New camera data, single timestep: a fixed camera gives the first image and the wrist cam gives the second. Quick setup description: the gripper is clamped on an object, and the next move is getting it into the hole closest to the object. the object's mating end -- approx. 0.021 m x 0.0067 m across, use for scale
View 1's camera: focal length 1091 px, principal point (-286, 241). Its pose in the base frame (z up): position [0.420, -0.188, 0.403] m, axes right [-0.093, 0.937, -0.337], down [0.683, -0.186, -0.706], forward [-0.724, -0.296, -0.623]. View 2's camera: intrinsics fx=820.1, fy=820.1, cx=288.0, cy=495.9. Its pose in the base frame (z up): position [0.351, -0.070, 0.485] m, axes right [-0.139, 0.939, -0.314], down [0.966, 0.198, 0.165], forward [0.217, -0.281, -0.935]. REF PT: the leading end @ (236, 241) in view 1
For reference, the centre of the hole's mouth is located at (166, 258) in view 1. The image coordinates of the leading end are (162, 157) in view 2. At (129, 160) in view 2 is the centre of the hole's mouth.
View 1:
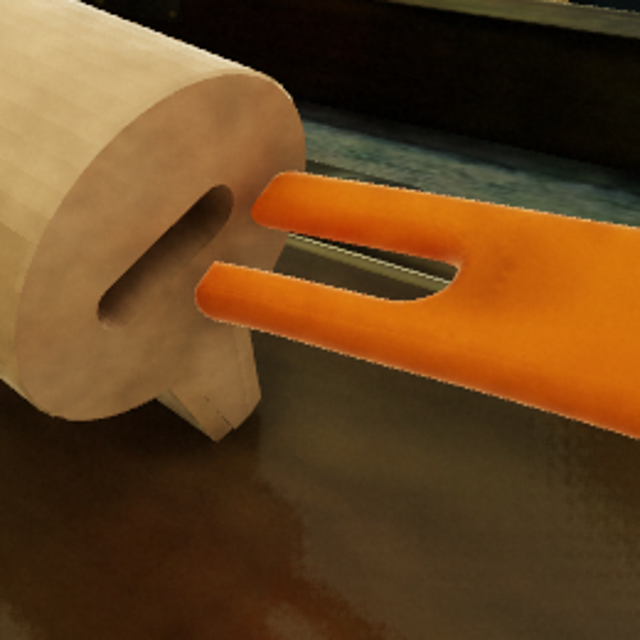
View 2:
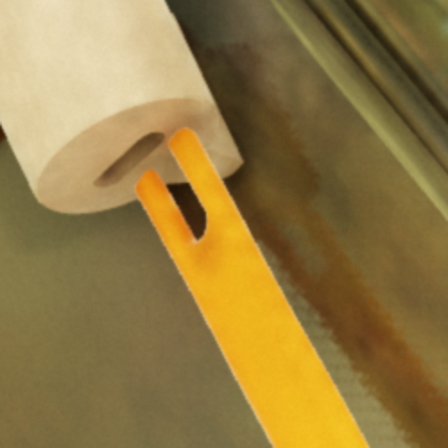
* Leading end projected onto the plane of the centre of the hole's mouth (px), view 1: (212, 228)
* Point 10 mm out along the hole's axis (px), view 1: (235, 299)
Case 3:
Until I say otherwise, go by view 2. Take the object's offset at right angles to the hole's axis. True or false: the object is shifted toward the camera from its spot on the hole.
True
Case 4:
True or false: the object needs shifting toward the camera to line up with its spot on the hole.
False
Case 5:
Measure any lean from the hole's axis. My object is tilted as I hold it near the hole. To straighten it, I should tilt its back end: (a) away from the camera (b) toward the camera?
a
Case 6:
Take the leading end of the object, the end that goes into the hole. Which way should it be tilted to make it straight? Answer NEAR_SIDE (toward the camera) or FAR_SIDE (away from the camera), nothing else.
NEAR_SIDE
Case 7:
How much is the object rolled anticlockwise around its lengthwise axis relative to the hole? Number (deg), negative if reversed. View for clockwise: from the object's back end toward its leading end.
0
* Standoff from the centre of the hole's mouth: 3.5 mm
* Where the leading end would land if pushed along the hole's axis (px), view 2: (155, 143)
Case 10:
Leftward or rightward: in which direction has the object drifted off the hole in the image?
Rightward
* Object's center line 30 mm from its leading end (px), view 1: (514, 302)
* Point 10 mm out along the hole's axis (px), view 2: (147, 198)
